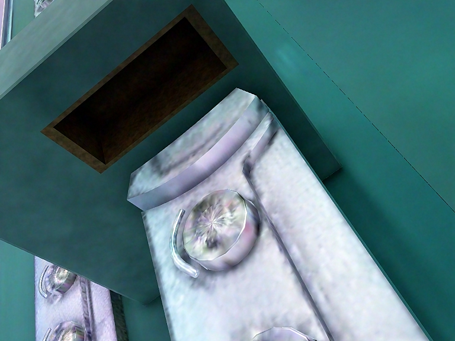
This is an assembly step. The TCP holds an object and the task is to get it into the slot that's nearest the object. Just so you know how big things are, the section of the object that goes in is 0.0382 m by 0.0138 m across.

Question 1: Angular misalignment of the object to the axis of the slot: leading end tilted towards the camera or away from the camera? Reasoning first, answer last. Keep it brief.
Leading end at [199, 147]
30 mm back along its center line: [238, 235]
If it were straight, that would be at [239, 238]
The difference has a component of 3.1 px towards the camera
At about 3.06 px/mm, that's 3.1 / 3.06 = 1.0 mm
Its rear end leans asin(1.0 / 30) = 2° that way, so its leading end points away from the camera
=> Away

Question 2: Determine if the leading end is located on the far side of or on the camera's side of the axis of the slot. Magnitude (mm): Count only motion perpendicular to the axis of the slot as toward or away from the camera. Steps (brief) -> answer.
Leading end at [199, 147], slot at [141, 97]
Gap along the axis ≈ 17.3 mm
Pushed straight in, it lands at [182, 109]
Its miss has a component of 25.4 px away from the camera
Scale that way ≈ 3.17 px/mm
Offset = 25.4 / 3.17 = 8.0 mm
=> Far side, 8.0 mm

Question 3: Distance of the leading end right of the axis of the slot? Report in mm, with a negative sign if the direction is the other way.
8.8

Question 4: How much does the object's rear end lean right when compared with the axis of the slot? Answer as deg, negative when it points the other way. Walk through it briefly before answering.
Leading end at [199, 147]
30 mm back along its center line: [238, 235]
If it were straight, that would be at [239, 238]
The difference has a component of 0.6 px left
At about 5.04 px/mm, that's 0.6 / 5.04 = 0.1 mm
Its rear end leans asin(0.1 / 30) = 0° that way
=> 0

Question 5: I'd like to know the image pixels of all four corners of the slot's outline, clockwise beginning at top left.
[52, 127], [184, 16], [227, 68], [105, 164]

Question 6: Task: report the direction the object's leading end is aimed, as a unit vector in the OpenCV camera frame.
[-0.30, -0.62, 0.73]

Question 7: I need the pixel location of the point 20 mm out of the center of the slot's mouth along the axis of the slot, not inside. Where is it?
[157, 143]

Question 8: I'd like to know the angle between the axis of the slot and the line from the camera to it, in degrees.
33 deg

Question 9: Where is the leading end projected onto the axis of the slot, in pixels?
[155, 136]
